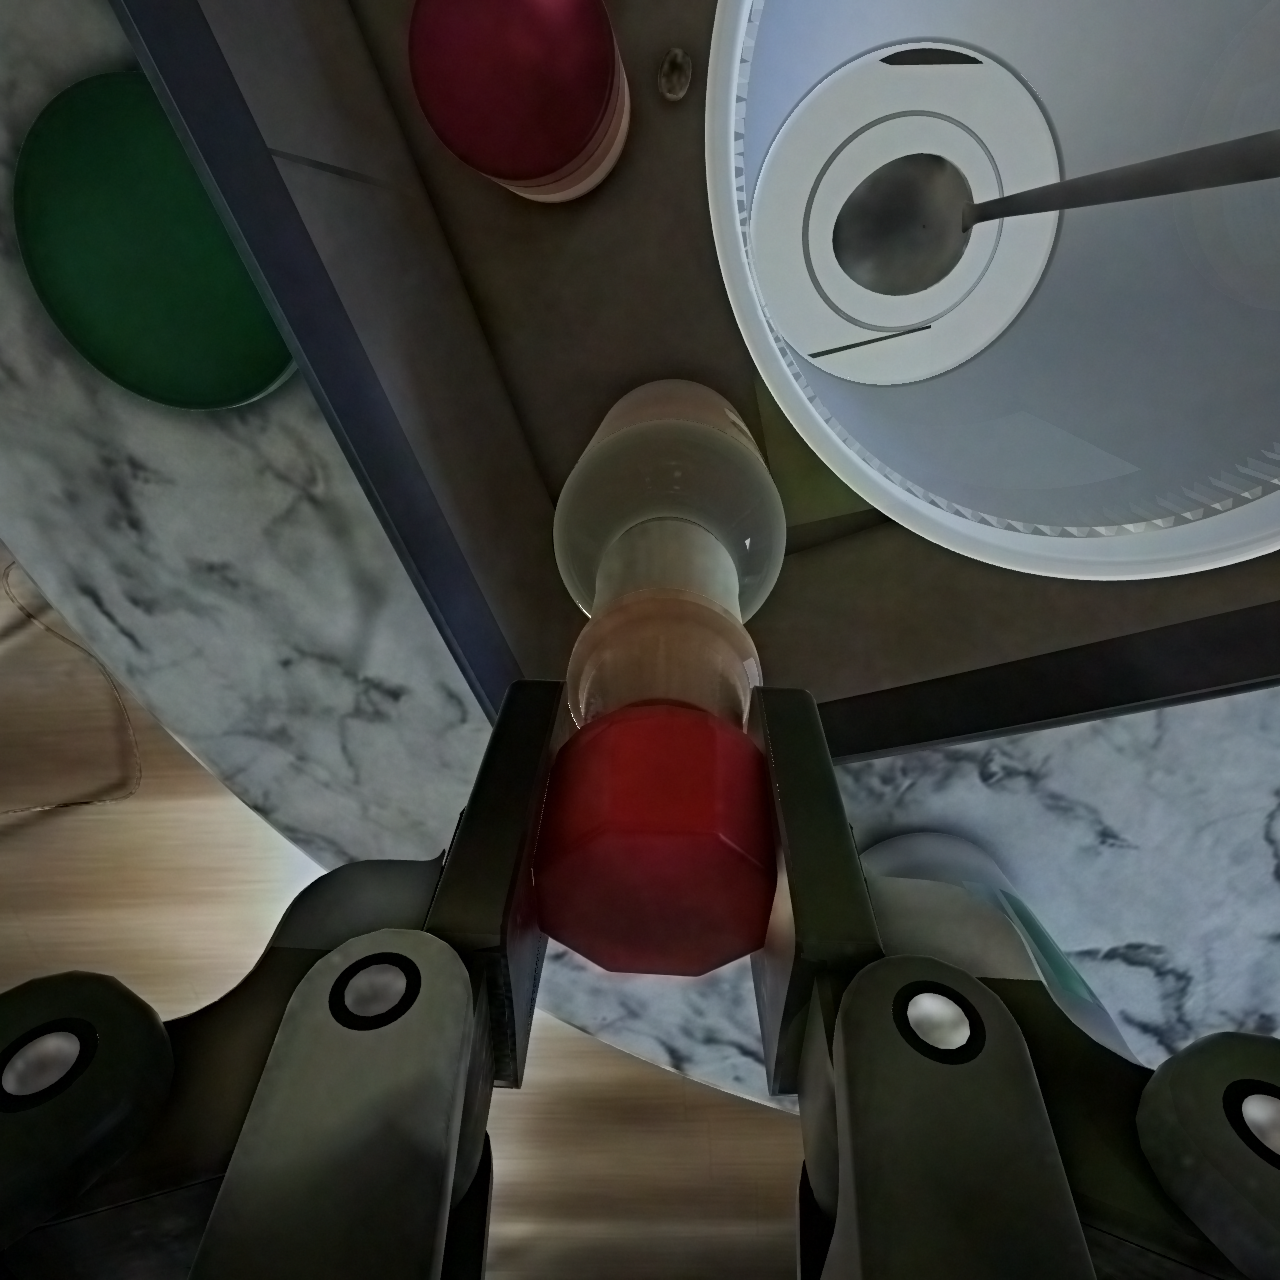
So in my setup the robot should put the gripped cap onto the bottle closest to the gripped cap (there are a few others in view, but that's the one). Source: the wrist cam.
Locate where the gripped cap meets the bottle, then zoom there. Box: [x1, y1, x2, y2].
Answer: [550, 610, 870, 930]
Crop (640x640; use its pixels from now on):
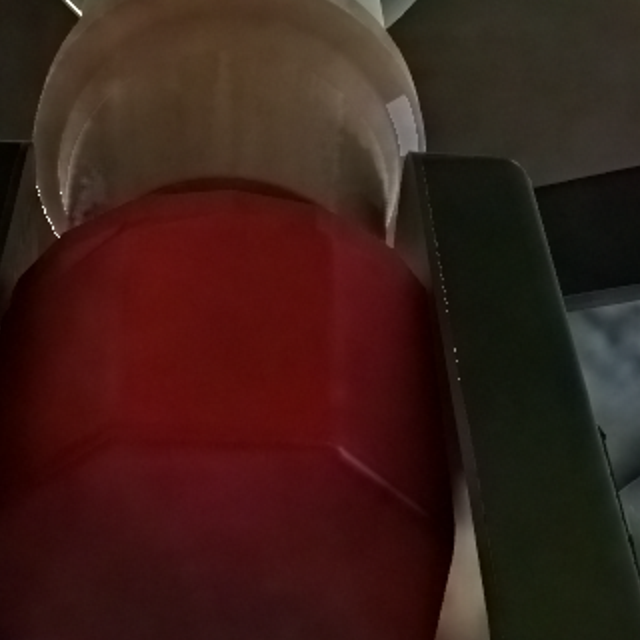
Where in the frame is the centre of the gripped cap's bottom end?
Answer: [222, 354]
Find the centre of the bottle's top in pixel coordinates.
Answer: [222, 315]
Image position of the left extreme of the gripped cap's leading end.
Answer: [0, 345]
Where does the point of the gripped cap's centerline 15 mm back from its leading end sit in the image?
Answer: [214, 600]
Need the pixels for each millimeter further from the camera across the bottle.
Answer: 15.1
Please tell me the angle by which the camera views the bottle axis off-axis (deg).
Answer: 34°
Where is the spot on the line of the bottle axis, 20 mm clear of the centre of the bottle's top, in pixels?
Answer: [212, 568]
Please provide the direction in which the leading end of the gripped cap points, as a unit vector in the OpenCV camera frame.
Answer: [0.05, -0.61, 0.79]
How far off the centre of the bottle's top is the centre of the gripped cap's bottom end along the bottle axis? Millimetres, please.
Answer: 3.7 mm
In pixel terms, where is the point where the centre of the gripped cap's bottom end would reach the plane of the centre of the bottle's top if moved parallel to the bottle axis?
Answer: [224, 316]
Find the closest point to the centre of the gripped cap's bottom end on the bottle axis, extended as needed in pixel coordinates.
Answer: [221, 354]
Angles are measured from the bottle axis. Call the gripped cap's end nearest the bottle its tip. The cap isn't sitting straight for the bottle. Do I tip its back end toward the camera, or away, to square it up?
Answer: Toward
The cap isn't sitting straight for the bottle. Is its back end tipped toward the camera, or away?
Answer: Away
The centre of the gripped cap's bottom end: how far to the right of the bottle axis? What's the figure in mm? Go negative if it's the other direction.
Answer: 0.1
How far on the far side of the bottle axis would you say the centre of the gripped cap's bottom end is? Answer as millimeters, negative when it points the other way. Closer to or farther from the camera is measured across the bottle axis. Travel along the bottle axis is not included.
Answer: 0.0
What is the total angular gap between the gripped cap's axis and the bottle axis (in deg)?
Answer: 13°
